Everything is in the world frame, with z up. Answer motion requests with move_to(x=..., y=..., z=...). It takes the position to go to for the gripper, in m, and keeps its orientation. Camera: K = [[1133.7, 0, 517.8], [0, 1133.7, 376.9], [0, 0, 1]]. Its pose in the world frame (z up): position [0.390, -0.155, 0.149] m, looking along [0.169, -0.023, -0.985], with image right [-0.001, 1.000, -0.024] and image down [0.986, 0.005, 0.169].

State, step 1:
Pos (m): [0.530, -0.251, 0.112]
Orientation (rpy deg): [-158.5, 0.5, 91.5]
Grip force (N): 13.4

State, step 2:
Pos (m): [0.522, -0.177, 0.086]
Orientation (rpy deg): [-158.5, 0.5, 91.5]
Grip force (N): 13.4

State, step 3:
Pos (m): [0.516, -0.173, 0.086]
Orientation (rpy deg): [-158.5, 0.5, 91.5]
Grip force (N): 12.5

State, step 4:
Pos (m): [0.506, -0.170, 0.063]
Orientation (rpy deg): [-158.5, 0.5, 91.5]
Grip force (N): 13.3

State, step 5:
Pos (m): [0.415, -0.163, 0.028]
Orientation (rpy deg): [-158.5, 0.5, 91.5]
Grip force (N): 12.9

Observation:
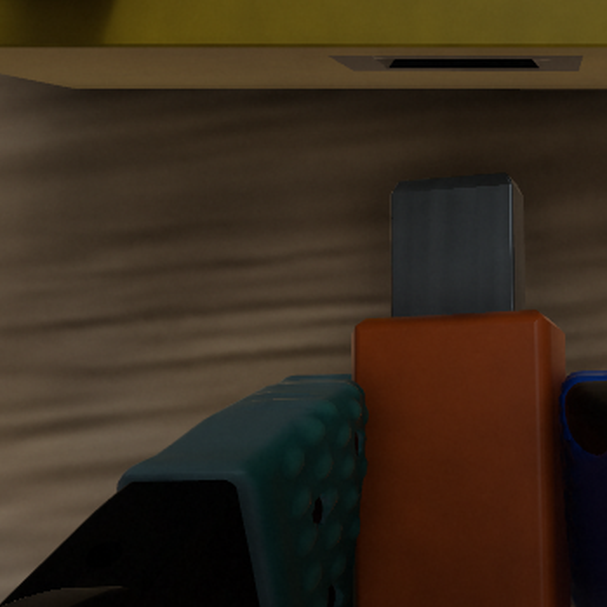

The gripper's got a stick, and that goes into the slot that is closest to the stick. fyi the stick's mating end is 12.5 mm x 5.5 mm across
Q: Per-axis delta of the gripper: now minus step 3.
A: [-0.101, 0.010, -0.058]

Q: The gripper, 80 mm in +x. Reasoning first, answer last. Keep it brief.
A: Now at [0.415, -0.163, 0.028]
Move by [0.080, 0.000, 0.000]
x: 0.415 + 0.080 = 0.495
y: -0.163 + 0.000 = -0.163
z: 0.028 + 0.000 = 0.028
Answer: move_to(x=0.495, y=-0.163, z=0.028)
